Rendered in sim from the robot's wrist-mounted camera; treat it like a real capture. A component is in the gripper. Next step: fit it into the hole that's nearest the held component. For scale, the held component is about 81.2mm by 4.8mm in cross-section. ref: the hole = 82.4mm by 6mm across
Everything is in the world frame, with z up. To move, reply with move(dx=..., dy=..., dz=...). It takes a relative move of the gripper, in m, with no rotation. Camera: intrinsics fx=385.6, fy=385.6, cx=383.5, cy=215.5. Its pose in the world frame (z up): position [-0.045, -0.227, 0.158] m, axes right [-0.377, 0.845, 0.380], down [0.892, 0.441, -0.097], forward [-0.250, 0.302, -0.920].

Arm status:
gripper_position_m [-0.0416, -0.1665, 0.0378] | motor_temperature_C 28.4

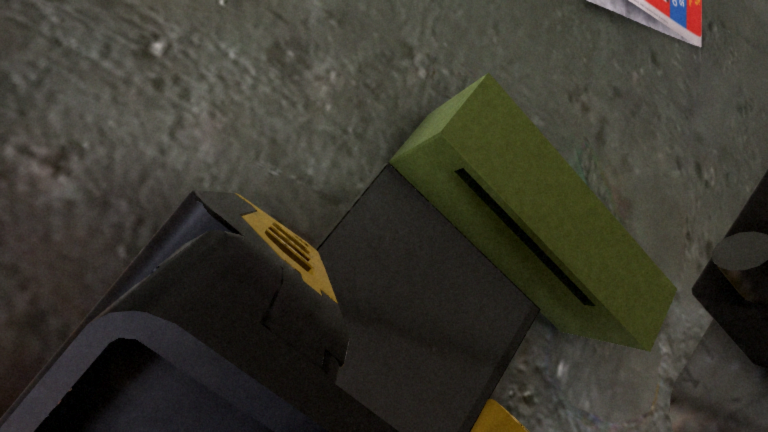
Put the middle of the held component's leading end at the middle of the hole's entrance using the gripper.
move(dx=-0.0124, dy=0.0274, dz=-0.0016)
